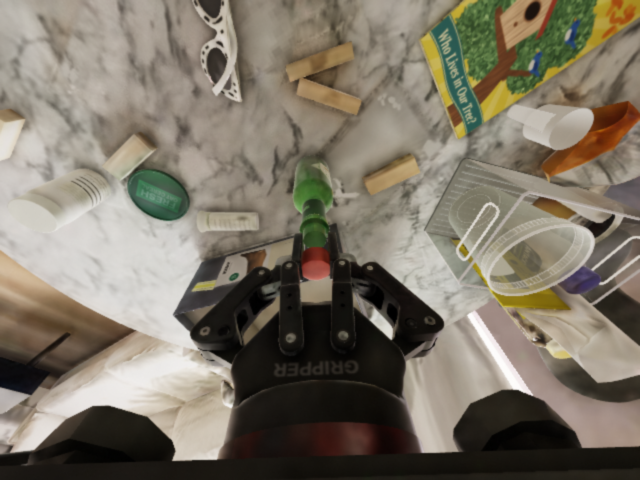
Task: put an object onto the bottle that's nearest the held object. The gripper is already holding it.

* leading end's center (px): (315, 257)
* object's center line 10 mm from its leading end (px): (316, 266)
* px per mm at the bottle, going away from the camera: 0.9
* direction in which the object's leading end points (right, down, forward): [-0.04, -0.64, 0.77]
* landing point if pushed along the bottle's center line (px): (315, 241)
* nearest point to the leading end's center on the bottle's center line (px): (315, 256)

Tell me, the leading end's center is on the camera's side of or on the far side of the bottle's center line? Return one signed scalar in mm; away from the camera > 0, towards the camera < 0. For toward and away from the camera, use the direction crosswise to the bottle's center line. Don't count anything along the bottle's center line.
+1
